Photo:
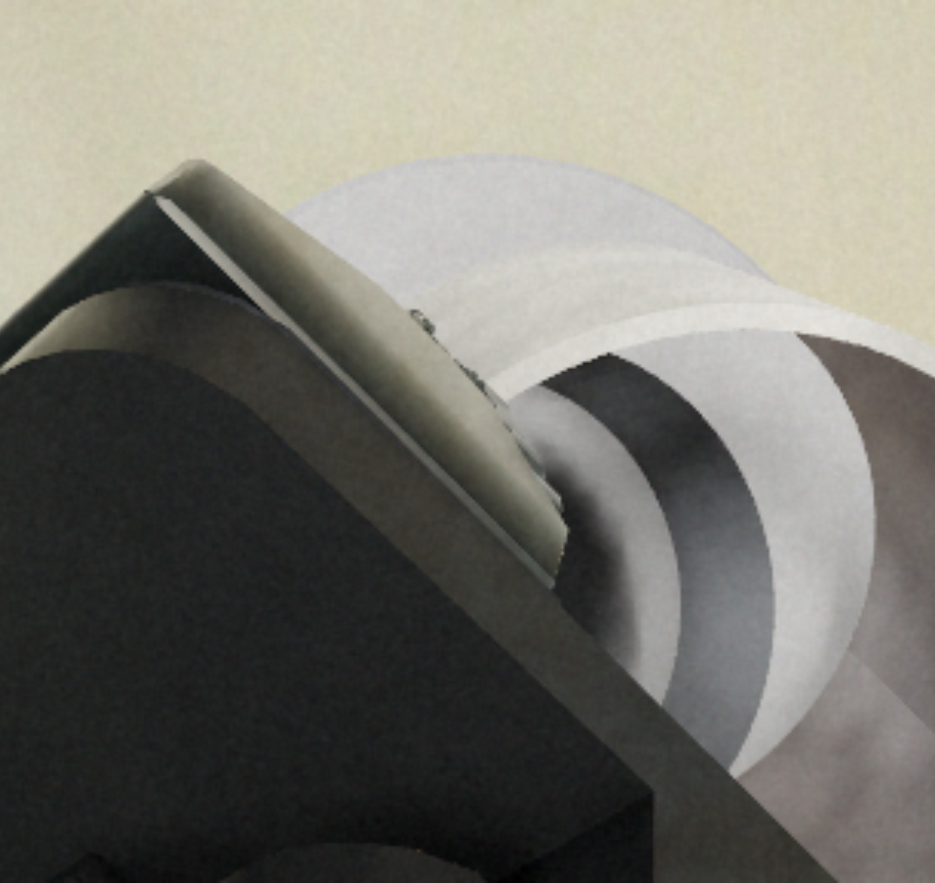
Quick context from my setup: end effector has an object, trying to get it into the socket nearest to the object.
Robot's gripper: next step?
Tilt the object's back end 21° up in the image and 16° farther from the camera, pivoting on its leading end. Shift the object 5.3 mm down in the image and 12.2 mm farther from the camera. Then push it straight in.

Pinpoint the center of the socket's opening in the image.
[560, 603]

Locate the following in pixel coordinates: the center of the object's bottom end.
[594, 563]

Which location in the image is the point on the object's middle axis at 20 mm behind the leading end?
[637, 626]

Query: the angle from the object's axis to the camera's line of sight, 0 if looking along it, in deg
25

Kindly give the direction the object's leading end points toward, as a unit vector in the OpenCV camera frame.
[-0.24, -0.25, 0.94]

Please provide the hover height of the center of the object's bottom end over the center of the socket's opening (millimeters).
32.6

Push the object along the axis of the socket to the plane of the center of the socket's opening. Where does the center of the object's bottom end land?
[486, 570]

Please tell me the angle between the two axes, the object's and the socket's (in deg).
26
